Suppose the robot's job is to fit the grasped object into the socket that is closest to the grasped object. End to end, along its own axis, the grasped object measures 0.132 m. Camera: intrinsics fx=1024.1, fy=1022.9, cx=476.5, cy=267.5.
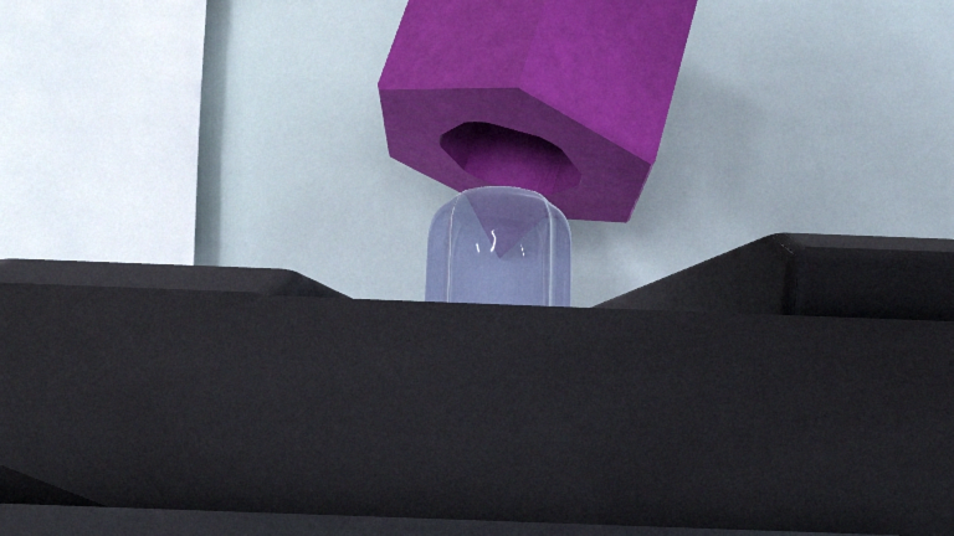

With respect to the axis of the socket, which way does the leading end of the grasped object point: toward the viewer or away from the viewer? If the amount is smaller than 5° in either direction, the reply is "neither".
neither

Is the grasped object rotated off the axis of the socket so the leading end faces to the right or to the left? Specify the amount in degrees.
Left, 14.5°

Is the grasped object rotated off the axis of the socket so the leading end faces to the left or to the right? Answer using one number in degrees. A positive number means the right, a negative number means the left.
-14.5

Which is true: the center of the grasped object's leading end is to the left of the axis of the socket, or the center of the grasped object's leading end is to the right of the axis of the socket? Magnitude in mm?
Right, 0.4 mm

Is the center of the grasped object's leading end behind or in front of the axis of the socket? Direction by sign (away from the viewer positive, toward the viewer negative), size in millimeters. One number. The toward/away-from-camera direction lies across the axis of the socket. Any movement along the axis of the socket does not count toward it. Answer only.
-6.4

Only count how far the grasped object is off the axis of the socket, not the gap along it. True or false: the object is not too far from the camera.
True

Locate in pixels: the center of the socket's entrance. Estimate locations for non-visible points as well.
(509, 160)

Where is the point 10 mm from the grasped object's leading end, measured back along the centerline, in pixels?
(498, 270)

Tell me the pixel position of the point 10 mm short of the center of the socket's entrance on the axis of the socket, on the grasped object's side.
(490, 223)

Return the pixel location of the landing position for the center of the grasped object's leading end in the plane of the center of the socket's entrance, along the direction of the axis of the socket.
(518, 142)

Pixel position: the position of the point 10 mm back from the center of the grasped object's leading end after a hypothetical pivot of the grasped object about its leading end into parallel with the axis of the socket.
(479, 268)
